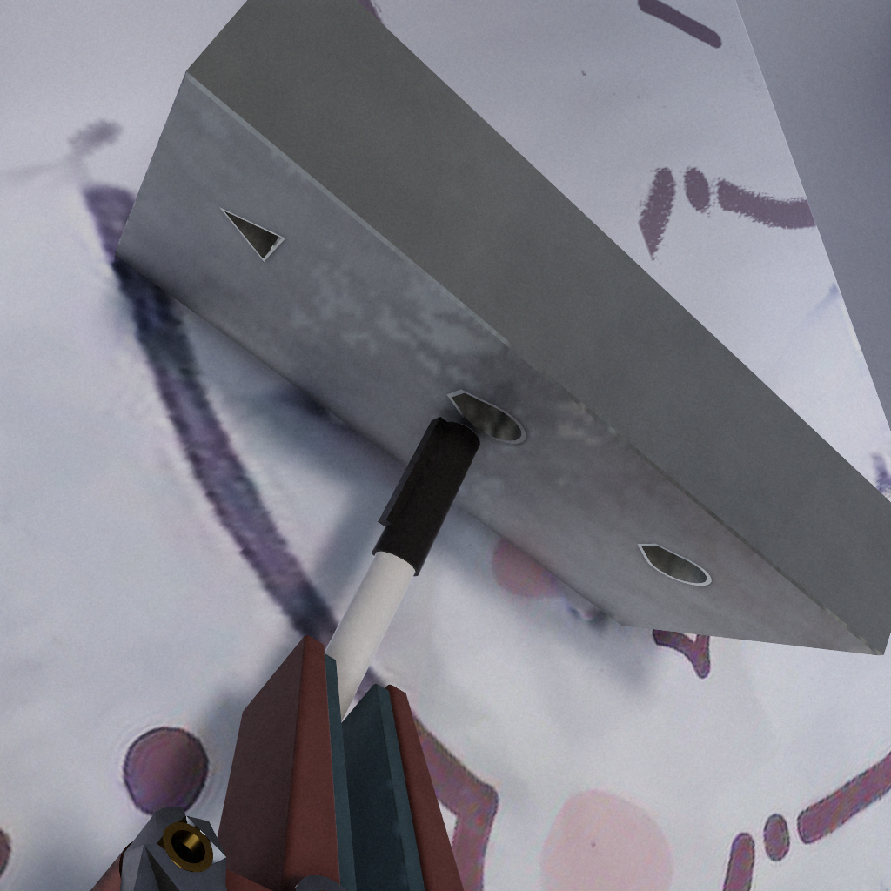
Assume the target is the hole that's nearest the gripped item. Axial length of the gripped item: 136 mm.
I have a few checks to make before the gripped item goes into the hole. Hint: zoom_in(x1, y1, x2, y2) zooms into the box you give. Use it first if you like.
zoom_in(320, 330, 590, 600)
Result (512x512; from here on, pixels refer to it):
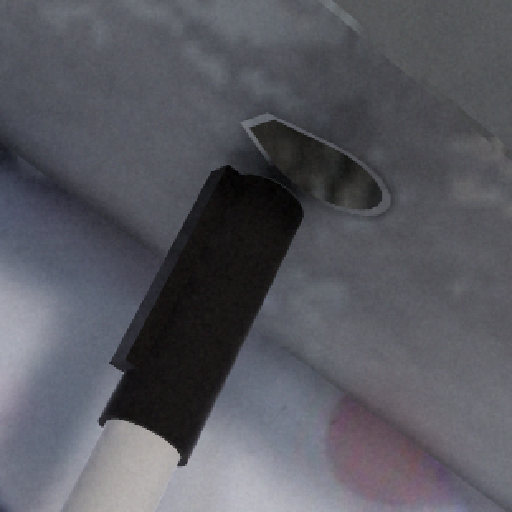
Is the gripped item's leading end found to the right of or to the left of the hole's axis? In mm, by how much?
4.2 mm left
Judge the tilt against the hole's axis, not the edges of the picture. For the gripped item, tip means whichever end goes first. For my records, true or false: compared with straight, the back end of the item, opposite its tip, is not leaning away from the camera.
True
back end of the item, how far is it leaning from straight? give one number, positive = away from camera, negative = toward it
-5°
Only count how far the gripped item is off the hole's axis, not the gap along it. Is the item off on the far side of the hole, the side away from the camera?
Yes
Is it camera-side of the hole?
No.
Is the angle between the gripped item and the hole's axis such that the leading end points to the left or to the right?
left
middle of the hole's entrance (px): (316, 167)
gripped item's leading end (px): (261, 190)
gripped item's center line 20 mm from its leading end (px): (190, 330)
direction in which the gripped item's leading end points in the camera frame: [0.41, -0.81, 0.43]
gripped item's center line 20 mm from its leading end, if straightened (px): (180, 330)
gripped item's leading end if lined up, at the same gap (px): (308, 181)
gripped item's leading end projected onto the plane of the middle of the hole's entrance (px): (269, 176)
